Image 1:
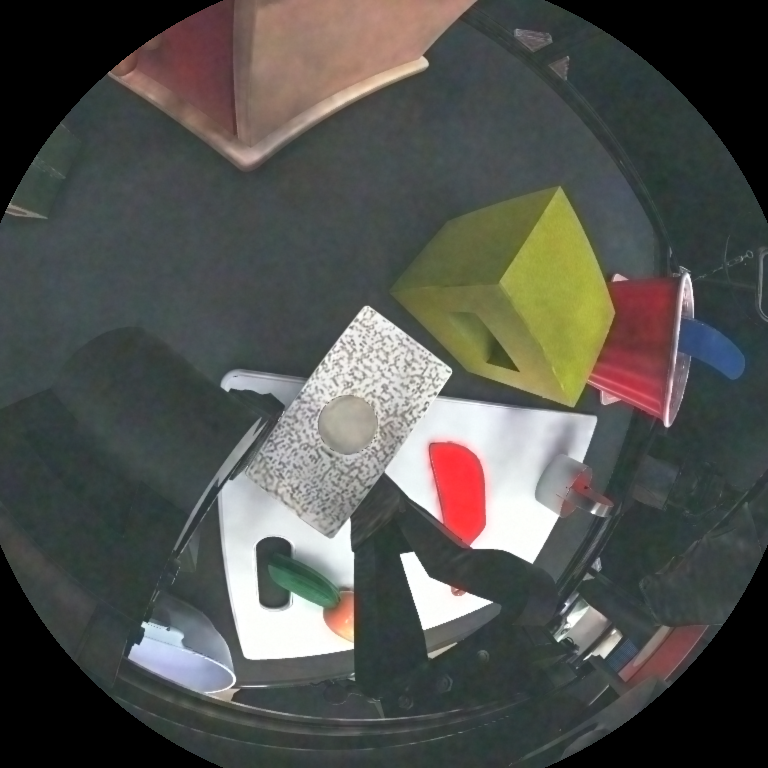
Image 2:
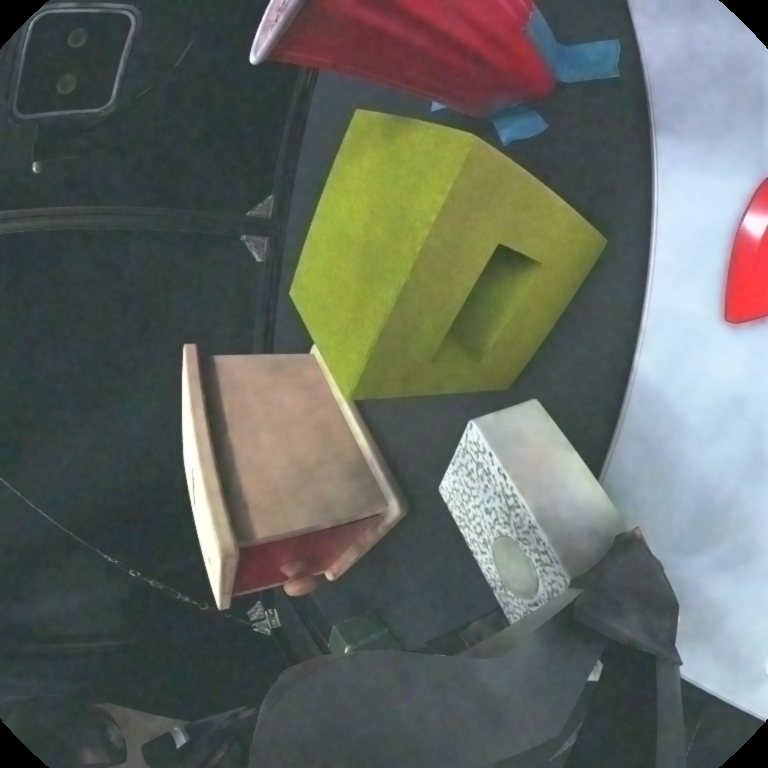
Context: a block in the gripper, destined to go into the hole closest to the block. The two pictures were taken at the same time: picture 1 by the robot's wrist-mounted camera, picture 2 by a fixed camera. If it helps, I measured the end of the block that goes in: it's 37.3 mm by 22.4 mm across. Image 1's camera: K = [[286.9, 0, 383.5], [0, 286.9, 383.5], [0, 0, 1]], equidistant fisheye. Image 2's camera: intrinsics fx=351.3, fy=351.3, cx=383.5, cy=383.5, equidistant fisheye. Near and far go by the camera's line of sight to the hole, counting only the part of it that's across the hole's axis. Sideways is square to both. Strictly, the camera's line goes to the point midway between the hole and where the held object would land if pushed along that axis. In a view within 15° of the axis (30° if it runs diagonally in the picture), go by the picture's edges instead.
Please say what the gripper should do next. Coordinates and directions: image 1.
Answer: Tilt the block's tail end 2° to the left and 4° further from the camera, pivoting on its leading end. Roll it 19° clockwise, as seen from its tail end. Shift the block 25.2 mm to the right and 16.9 mm further from the camera. Then guide it straight in.

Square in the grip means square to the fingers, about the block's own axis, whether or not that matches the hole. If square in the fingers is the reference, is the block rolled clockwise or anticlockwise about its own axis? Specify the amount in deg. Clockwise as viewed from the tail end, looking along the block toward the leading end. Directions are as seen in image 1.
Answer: Anticlockwise, 10°

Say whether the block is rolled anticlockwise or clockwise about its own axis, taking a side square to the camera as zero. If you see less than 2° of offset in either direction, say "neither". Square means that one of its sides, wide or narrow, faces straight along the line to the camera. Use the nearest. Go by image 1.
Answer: Clockwise
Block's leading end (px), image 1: (402, 342)
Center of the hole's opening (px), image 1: (481, 341)
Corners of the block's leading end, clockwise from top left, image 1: (366, 303), (454, 370), (431, 373), (358, 319)
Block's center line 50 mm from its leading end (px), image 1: (322, 457)
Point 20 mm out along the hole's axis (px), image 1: (456, 378)
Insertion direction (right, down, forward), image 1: [0.59, -0.80, 0.05]
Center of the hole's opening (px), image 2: (489, 311)
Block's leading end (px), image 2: (483, 447)
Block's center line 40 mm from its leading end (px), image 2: (557, 564)
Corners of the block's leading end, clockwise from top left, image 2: (469, 417), (535, 395), (492, 467), (437, 488)
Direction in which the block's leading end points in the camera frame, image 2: [-0.38, -0.69, 0.62]
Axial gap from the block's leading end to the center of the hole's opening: 24.6 mm
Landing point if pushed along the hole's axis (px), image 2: (439, 388)
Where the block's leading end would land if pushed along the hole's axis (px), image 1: (440, 292)

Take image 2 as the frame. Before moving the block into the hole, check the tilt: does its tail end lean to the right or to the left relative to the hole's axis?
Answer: Left

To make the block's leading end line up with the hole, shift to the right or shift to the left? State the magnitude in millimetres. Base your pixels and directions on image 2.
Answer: Right, 27.2 mm
